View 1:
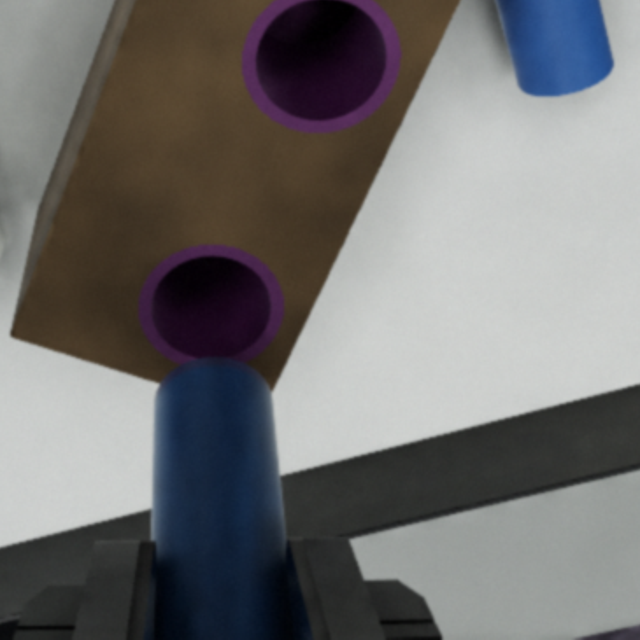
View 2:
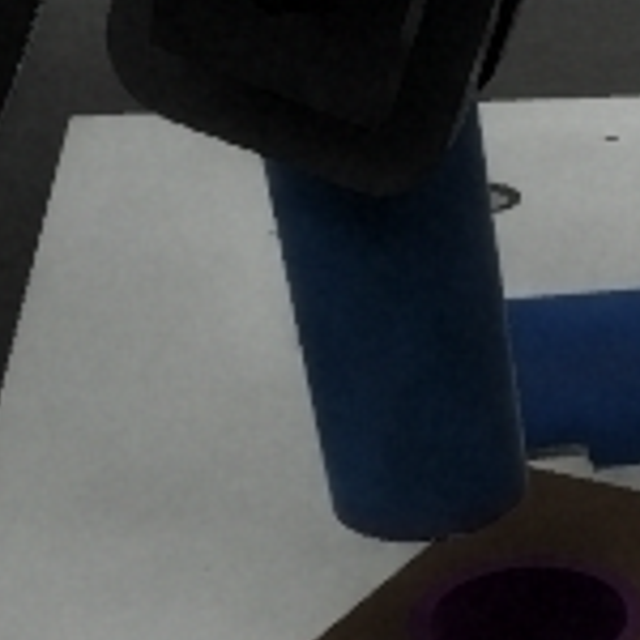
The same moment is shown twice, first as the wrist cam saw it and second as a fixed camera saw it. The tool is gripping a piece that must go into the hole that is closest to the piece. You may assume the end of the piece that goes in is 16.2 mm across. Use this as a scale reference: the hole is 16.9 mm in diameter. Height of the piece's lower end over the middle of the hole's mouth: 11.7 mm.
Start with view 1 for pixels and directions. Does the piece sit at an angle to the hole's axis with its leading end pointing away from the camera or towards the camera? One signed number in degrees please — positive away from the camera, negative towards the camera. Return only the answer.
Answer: -4
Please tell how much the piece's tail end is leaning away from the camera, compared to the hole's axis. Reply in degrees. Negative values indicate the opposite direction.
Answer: 4
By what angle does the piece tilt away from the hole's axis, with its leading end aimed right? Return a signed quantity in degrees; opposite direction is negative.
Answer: -1
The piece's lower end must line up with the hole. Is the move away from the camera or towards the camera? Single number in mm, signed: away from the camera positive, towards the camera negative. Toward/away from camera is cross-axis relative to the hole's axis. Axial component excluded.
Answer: -7.5
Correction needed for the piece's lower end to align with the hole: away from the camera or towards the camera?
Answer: Towards
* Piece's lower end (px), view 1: (213, 401)
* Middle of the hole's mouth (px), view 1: (211, 308)
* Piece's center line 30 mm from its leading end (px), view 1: (220, 569)
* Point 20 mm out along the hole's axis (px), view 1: (213, 391)
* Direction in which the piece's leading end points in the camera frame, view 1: [0.00, -0.47, 0.88]
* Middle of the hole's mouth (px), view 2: (529, 616)
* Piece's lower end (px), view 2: (432, 496)
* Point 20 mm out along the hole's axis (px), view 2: (520, 409)
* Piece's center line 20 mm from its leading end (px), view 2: (397, 272)
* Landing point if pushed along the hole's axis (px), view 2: (441, 614)
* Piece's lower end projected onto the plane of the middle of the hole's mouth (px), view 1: (211, 353)
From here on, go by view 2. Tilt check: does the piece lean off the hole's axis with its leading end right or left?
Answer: Right
